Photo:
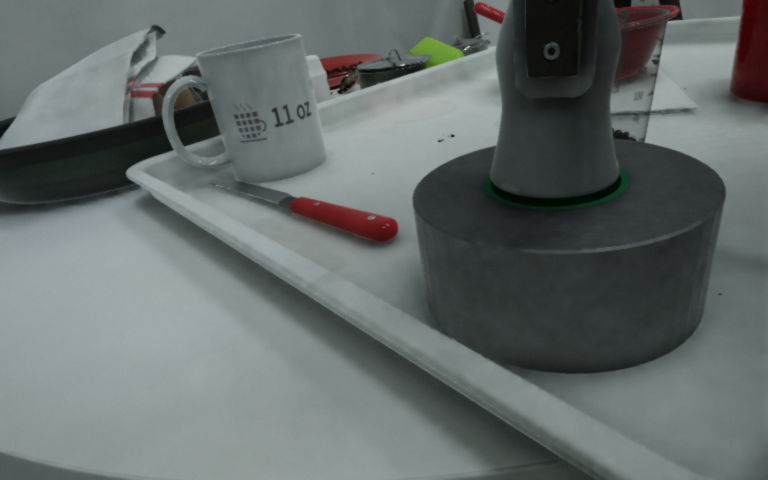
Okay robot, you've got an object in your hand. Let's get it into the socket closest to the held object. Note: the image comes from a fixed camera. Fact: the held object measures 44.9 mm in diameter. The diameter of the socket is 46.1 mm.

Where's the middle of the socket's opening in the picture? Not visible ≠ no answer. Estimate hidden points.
(553, 180)
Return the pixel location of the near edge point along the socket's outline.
(553, 206)
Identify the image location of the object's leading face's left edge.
(490, 175)
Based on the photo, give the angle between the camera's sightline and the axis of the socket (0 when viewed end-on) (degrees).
68
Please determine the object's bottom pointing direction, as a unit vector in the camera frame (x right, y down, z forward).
[0.14, 0.87, 0.47]
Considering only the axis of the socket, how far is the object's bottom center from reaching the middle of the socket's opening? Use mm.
3 mm
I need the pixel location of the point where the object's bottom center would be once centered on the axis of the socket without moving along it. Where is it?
(553, 173)
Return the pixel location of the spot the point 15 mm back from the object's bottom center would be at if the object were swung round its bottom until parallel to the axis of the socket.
(552, 134)
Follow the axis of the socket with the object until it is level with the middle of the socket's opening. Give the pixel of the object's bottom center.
(551, 181)
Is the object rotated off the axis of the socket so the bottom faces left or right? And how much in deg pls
1 deg left
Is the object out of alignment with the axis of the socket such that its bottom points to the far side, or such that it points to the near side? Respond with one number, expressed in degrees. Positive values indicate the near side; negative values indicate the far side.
0
